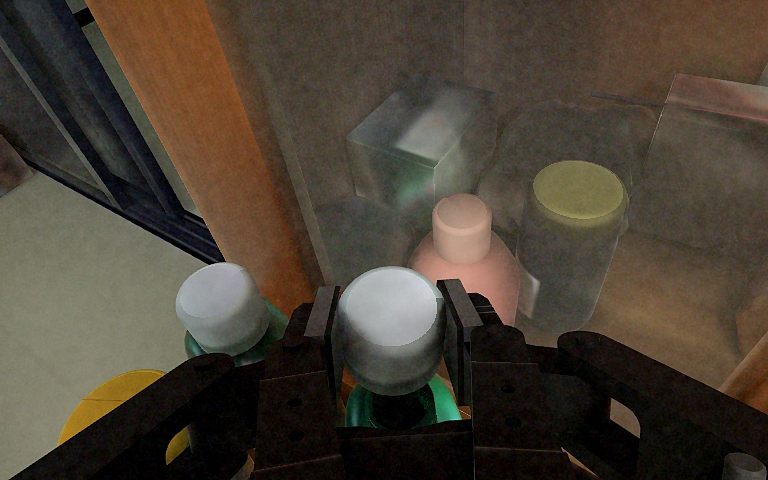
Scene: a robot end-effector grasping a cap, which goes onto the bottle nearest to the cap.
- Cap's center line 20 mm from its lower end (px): (391, 313)
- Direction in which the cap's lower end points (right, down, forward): [0.03, 0.65, 0.76]
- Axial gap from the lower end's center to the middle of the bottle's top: 12.5 mm
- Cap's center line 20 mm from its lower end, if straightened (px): (385, 312)
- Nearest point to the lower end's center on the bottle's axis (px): (395, 384)
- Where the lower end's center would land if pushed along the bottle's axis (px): (396, 367)
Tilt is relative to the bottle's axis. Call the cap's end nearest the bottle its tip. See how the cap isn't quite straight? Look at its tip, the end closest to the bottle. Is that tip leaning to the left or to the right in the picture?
Left
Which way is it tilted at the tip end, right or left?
left
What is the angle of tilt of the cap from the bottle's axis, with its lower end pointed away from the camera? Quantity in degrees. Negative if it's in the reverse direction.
2.3
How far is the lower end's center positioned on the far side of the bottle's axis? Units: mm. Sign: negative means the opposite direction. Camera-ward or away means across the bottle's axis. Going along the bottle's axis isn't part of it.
12.1
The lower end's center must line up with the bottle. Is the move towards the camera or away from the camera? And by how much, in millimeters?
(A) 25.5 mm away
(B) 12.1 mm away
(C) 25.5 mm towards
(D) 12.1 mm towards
D
